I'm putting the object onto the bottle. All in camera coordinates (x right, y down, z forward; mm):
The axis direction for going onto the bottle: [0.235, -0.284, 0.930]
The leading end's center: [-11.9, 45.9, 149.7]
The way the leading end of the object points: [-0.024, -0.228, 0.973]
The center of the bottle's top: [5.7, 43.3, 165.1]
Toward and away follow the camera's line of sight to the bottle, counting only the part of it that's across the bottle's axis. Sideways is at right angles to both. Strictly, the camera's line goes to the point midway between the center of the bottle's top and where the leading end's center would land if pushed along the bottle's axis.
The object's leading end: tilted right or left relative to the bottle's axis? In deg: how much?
12° left

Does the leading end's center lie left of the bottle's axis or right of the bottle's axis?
Left

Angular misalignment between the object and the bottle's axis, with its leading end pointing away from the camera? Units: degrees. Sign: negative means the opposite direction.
9
